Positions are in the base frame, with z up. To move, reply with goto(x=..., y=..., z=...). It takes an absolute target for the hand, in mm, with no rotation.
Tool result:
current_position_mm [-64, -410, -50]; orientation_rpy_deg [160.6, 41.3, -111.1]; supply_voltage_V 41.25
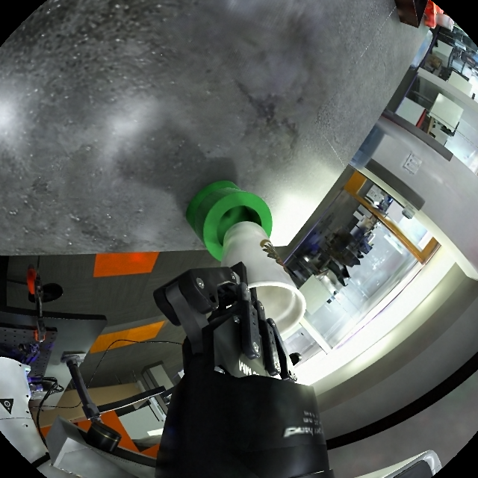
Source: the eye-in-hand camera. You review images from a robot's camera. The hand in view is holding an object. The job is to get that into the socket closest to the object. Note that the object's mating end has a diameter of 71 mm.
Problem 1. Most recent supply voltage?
41.25 V

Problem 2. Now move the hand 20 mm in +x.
goto(x=-44, y=-410, z=-50)
